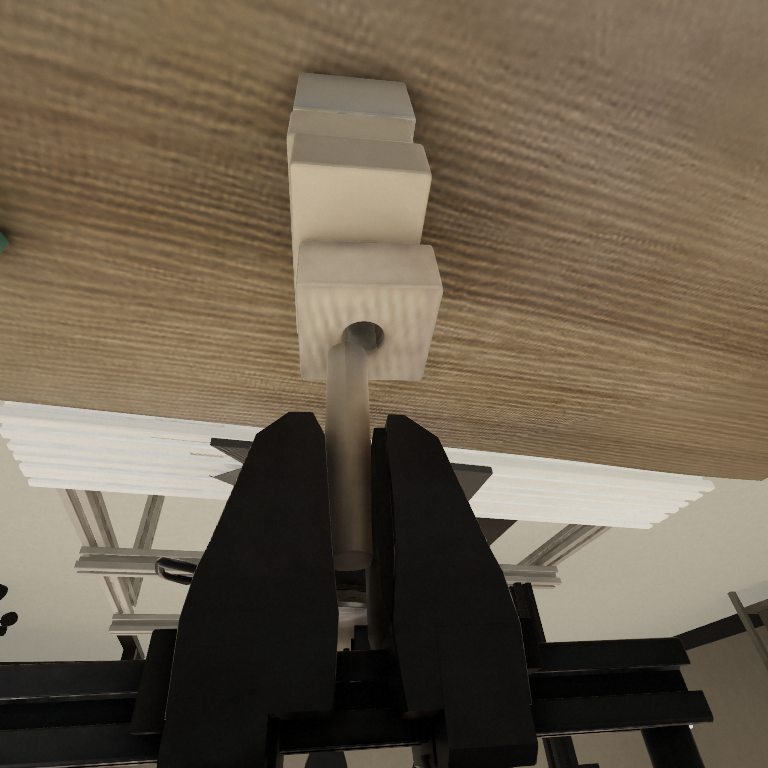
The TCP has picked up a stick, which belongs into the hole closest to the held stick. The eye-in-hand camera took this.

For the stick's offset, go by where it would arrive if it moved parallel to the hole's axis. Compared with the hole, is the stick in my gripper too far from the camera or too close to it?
It's too far from the camera.

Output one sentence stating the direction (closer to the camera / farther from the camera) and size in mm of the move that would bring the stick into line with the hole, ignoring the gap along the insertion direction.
Move it 4.9 mm closer to the camera.

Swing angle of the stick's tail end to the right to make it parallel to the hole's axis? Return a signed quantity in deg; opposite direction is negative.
0

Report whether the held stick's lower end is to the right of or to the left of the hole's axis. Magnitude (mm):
left, 3.9 mm

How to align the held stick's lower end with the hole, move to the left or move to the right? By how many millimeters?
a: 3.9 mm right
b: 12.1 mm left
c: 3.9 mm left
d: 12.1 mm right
a
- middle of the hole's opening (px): (363, 338)
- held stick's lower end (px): (347, 355)
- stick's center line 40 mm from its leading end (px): (348, 517)
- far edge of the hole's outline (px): (363, 354)
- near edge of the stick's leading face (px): (346, 341)
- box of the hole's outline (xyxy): [342, 322, 384, 353]
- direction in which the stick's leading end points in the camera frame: [-0.06, -0.76, 0.65]
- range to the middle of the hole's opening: 10.6 cm
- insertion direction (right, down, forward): [-0.06, -0.75, 0.65]

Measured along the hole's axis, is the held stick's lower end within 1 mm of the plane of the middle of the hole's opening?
yes
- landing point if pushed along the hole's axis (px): (347, 354)
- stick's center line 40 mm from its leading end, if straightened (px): (349, 516)
